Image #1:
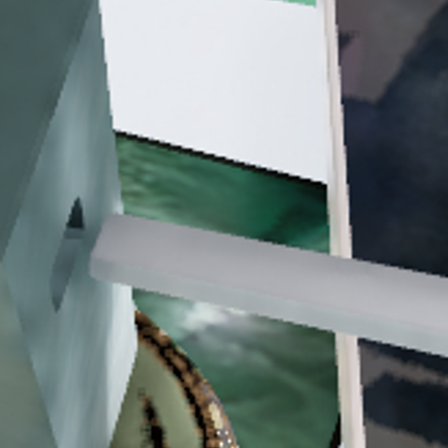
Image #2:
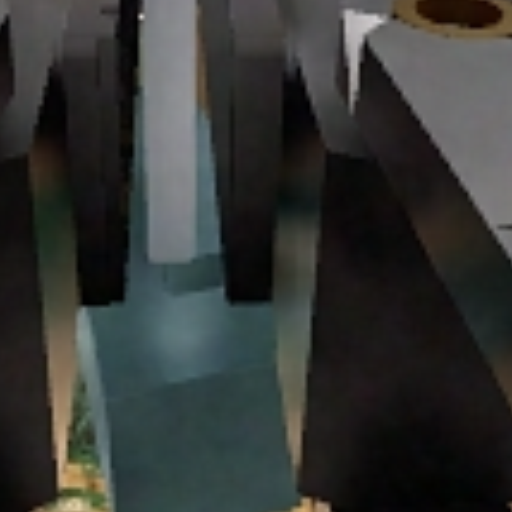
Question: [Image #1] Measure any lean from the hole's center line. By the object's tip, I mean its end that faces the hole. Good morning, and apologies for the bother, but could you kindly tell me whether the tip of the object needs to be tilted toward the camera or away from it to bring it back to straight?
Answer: Away
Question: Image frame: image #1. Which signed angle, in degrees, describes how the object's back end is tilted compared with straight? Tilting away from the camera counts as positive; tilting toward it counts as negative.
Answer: +2.7°
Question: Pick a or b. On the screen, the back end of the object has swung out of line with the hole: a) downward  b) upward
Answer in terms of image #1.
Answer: a
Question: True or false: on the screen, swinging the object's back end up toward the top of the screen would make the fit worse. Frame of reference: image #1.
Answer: False
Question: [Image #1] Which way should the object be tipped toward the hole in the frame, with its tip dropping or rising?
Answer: dropping
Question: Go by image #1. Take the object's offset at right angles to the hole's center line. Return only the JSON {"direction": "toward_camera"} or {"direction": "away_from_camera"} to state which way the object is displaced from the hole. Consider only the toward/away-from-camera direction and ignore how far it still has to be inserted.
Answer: {"direction": "away_from_camera"}
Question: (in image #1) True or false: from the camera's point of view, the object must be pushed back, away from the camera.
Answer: False
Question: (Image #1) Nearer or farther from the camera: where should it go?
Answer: nearer
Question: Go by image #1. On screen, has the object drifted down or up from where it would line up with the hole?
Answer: Up
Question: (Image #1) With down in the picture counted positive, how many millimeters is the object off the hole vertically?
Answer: -1.6 mm
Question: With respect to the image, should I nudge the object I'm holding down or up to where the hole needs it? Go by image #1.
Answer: down
